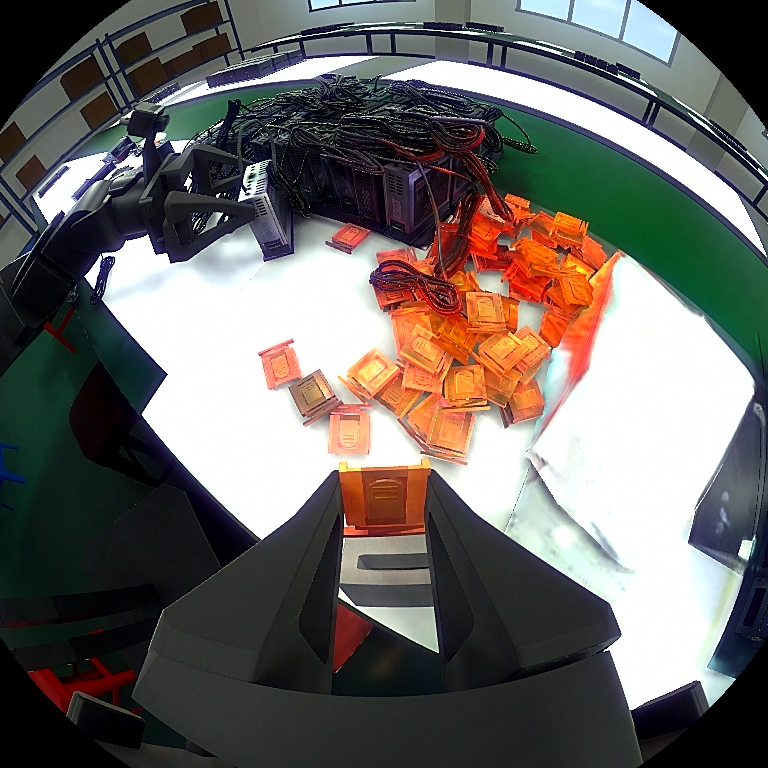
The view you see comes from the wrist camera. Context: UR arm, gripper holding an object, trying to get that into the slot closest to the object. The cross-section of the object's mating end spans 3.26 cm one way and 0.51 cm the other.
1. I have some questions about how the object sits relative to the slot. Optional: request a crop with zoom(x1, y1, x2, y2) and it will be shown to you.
zoom(310, 430, 500, 620)
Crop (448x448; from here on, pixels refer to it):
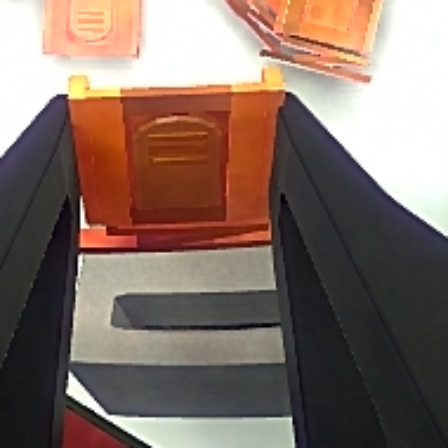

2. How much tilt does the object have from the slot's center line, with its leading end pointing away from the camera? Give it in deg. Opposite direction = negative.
0

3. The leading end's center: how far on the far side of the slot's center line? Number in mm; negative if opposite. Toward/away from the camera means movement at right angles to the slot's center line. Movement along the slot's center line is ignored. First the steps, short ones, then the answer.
Leading end at (178, 242), slot at (204, 311)
Gap along the axis ≈ 23.5 mm
Pushed straight in, it lands at (203, 304)
Its miss has a component of 6.7 px away from the camera
Scale that way ≈ 4.49 px/mm
Offset = 6.7 / 4.49 = 1.5 mm
=> 1.5

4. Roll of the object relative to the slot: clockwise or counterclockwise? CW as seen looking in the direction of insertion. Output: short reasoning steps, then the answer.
Across its leading end, its midline runs from (79, 244) to (277, 236)
Matched to the slot, that would run from (81, 233) to (277, 247)
So it's rolled about 8° counterclockwise
=> counterclockwise

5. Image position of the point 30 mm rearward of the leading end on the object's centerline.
(176, 115)

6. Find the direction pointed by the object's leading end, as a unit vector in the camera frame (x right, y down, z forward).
[0.01, 0.89, 0.46]

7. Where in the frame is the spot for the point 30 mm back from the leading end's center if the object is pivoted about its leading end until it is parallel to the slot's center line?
(134, 128)
